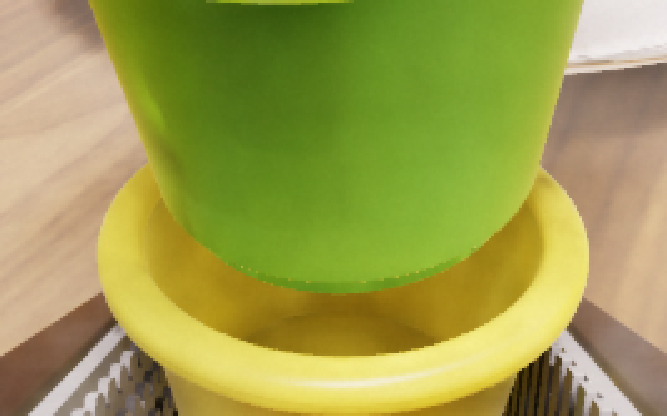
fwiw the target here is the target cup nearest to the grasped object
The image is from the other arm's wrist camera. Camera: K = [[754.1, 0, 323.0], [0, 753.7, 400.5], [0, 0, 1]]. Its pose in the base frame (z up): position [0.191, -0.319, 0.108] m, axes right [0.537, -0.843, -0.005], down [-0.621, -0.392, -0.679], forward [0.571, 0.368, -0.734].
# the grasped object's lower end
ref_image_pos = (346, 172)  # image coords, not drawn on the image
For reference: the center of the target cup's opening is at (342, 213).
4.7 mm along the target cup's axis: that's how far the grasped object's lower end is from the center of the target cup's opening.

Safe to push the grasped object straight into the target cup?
No. Swing the grasped object's top 3.2° right and 7.5° farther from the camera, pivoting on its leading end. Then push it straight in.
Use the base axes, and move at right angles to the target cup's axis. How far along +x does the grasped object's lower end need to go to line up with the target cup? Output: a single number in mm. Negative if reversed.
-0.8
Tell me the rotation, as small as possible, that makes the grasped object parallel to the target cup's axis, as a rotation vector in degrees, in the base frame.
[-1, 8, 0]
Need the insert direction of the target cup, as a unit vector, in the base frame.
[0.00, 0.00, -1.00]
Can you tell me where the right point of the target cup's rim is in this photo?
(546, 216)
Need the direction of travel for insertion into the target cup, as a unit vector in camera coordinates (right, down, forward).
[0.00, 0.68, 0.73]
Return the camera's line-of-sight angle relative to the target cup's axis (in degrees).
56.7
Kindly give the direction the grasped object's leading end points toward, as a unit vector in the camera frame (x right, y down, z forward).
[0.06, 0.58, 0.81]
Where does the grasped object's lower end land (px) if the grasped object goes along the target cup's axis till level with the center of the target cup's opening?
(346, 210)
